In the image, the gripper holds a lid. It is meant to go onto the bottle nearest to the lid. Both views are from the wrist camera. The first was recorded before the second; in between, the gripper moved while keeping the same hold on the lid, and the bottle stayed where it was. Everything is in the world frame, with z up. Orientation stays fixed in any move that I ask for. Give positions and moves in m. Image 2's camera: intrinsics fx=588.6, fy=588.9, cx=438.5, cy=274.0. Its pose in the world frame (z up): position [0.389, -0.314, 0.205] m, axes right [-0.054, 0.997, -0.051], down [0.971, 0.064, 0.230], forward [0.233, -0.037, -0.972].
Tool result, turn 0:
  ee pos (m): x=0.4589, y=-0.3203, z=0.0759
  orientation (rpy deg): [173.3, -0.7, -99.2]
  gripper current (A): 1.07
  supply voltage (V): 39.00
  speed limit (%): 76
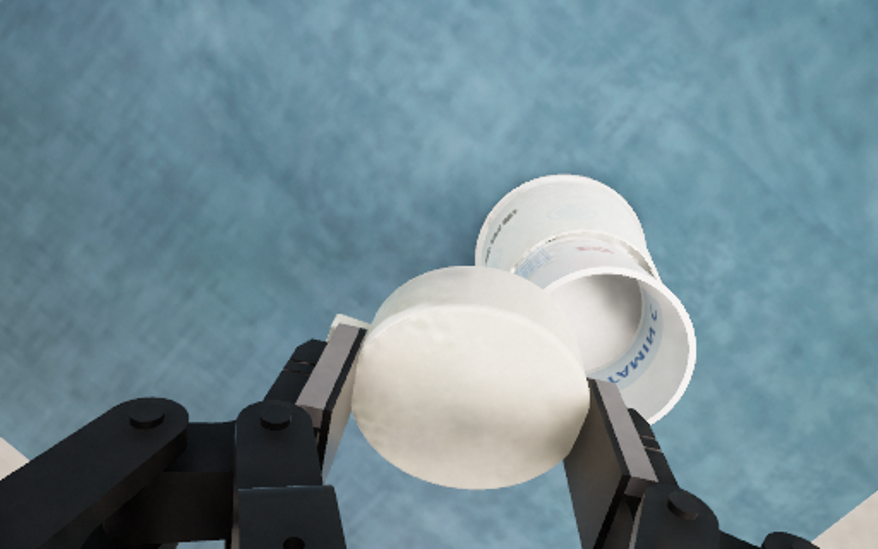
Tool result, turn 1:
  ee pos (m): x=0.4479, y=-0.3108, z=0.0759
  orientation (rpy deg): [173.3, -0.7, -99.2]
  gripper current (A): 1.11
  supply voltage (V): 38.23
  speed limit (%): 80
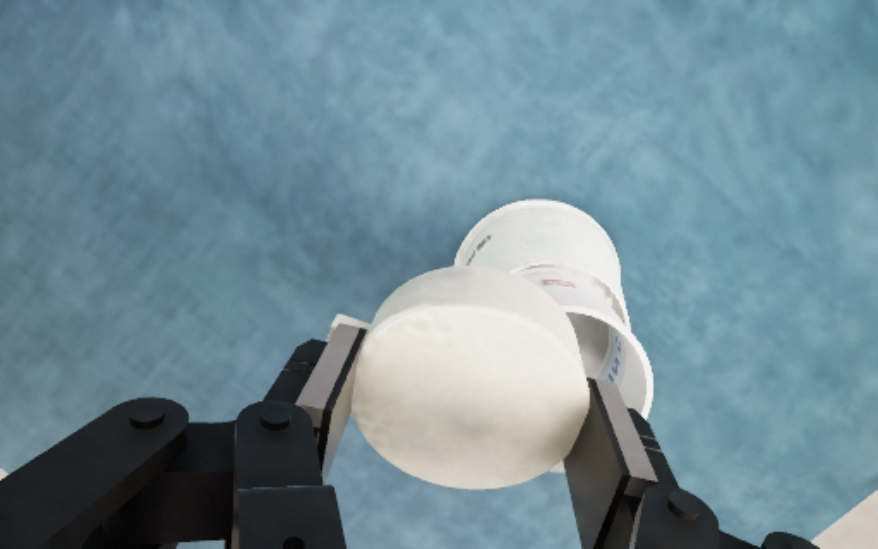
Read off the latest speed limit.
80%
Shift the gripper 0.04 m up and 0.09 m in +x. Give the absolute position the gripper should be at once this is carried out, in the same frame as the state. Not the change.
x=0.5379, y=-0.3108, z=0.1159
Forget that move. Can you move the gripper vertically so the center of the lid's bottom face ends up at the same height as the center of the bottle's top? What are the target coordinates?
x=0.4479, y=-0.3108, z=0.0681
